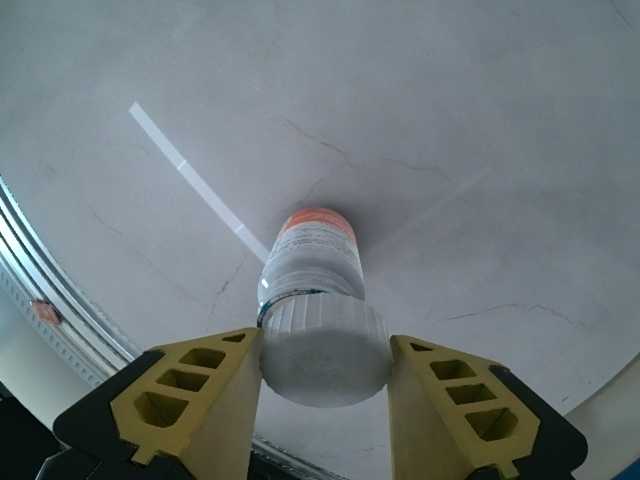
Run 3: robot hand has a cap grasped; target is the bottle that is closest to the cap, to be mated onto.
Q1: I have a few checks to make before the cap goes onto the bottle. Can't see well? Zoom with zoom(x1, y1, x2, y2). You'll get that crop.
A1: zoom(190, 200, 470, 480)
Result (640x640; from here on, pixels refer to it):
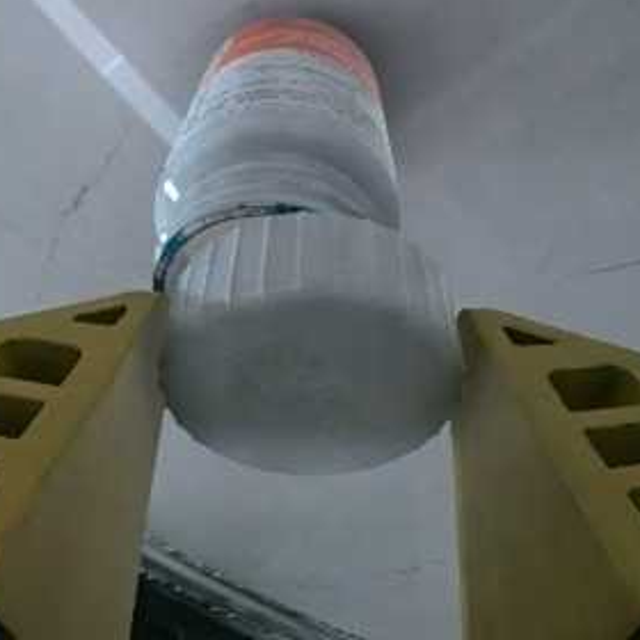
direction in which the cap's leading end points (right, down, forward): [0.03, -0.43, 0.90]

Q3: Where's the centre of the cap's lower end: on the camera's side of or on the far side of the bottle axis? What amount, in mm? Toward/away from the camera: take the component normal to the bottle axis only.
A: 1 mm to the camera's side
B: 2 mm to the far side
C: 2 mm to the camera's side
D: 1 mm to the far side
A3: B

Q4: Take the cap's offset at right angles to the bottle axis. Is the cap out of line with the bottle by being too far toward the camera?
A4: No
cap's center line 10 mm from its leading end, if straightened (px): x=310, y=370
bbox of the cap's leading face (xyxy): [173, 209, 451, 406]
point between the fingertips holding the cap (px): x=312, y=321

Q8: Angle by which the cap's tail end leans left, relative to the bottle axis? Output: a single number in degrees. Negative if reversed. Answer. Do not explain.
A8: -0.5

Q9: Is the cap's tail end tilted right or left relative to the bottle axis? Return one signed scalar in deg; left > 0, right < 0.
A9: -0.5
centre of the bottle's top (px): x=268, y=304

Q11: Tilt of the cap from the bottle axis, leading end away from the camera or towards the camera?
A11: towards

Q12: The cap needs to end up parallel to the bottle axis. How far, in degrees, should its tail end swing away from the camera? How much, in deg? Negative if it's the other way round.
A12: -2.5
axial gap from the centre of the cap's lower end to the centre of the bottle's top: 1 mm
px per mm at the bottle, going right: 6.7
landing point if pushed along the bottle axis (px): x=312, y=317
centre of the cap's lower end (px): x=312, y=322
